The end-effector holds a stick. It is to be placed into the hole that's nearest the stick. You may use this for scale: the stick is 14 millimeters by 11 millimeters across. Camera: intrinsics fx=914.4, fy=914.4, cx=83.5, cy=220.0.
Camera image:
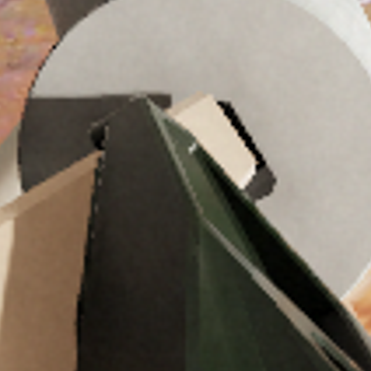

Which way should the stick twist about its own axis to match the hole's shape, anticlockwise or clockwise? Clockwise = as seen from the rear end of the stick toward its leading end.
Clockwise

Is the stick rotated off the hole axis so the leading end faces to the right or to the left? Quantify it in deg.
Right, 2.4°

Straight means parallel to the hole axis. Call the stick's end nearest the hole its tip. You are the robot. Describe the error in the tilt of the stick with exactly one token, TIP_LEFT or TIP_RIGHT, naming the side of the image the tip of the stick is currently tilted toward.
TIP_RIGHT

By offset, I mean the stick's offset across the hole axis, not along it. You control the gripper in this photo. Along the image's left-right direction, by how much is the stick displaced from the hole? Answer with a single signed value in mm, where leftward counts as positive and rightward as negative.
+1.1 mm

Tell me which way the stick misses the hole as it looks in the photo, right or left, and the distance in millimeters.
Left, 1.1 millimeters

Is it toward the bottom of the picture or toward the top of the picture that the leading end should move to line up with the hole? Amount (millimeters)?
Down, 2.0 mm

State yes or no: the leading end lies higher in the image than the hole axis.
Yes

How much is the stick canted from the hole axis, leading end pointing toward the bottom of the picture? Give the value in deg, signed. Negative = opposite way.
2.3

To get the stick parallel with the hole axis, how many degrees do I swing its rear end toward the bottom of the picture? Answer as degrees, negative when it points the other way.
2.3
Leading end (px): (182, 161)
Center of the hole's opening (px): (195, 173)
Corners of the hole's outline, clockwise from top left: (114, 160), (224, 94), (281, 188), (168, 247)
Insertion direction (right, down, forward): [0.30, -0.30, 0.90]
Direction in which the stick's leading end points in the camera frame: [0.34, -0.26, 0.90]
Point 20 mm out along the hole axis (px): (156, 227)
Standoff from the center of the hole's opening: 2.5 mm
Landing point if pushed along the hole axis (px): (187, 156)
